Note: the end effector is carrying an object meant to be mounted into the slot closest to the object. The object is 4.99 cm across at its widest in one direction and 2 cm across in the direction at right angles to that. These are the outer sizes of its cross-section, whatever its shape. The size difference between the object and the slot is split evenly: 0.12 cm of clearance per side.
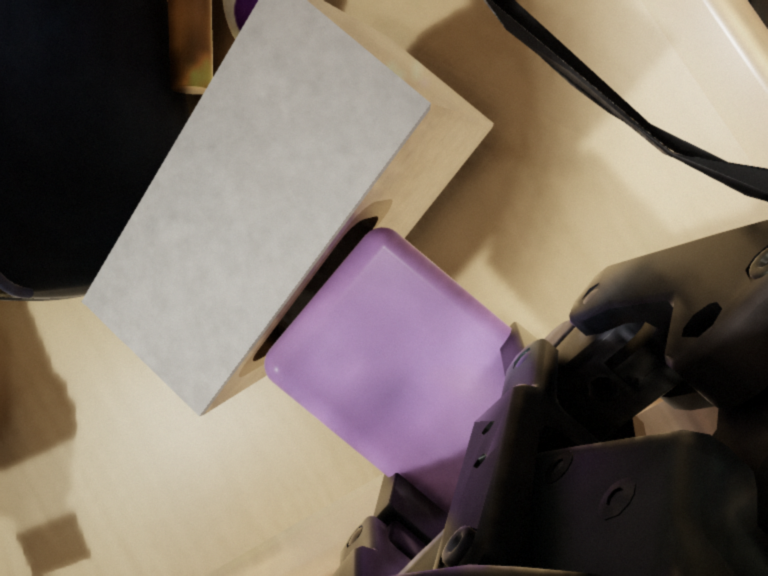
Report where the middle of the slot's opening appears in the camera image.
(315, 290)

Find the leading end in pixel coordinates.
(318, 291)

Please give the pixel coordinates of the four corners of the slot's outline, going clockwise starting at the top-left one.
(354, 221), (384, 214), (283, 345), (245, 367)

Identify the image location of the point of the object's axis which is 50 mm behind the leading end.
(463, 412)

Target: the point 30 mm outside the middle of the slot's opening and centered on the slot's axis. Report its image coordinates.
(395, 363)

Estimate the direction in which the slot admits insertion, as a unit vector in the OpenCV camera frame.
[-0.74, -0.66, 0.13]

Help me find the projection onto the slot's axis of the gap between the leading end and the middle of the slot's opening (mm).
2.8 mm

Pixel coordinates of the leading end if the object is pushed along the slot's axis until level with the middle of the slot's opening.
(310, 284)

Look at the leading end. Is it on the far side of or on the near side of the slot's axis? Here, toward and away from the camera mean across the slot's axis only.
Near side

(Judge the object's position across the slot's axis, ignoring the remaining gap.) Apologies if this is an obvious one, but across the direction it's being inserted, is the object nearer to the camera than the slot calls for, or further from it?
nearer

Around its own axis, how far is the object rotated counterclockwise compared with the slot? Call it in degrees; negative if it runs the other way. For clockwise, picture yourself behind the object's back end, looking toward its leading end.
-22

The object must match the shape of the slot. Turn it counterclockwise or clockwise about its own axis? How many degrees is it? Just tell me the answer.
Counterclockwise, 22 deg

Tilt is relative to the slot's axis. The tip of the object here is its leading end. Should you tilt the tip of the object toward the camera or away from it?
away

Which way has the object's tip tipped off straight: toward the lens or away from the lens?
Toward the lens, by 10°.

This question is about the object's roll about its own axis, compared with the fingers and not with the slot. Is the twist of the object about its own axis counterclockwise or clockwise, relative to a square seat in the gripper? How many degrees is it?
Clockwise, 13 deg
